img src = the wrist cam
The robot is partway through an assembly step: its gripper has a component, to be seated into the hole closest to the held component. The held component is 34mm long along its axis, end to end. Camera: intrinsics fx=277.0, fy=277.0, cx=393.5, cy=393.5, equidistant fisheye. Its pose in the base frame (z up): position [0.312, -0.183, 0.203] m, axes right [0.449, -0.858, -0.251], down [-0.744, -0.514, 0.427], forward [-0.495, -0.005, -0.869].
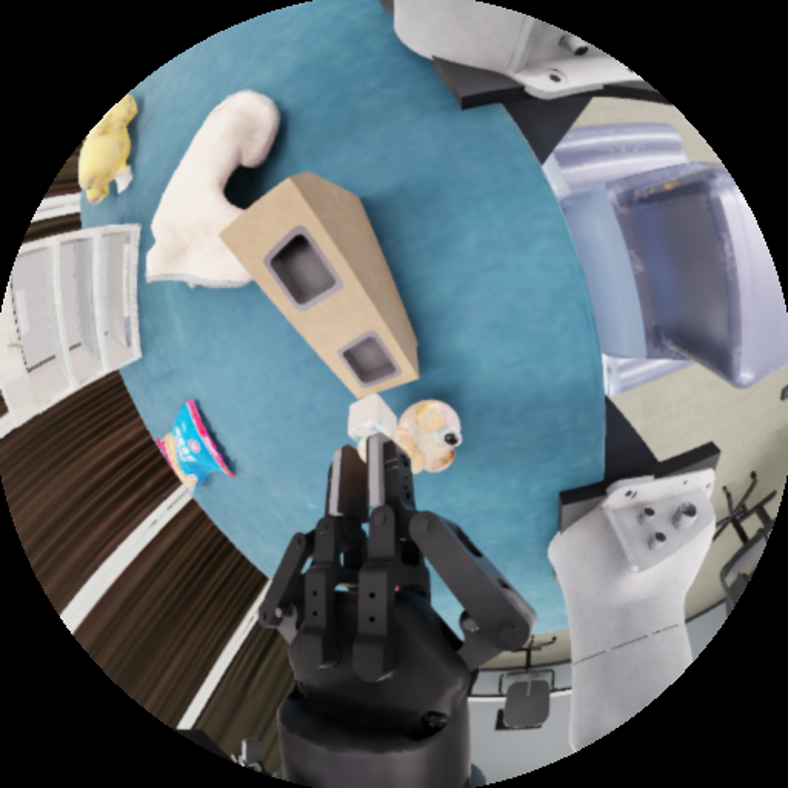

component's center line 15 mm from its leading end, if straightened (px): (371, 432)
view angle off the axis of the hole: 43°
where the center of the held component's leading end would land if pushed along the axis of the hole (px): (374, 383)
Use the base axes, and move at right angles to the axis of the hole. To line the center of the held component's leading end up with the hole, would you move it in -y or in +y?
+y
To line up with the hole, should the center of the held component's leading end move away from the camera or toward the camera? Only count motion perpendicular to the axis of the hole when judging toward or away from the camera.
toward
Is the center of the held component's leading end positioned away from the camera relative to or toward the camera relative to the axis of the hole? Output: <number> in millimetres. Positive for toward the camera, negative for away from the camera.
-19
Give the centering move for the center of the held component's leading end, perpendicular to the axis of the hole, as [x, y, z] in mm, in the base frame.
[15.2, 8.6, 7.9]
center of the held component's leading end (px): (372, 411)
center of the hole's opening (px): (368, 361)
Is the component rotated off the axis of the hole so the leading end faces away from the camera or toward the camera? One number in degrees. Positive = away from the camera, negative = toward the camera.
+1
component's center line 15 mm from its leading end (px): (371, 432)
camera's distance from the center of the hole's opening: 16.4 cm
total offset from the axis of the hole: 19 mm
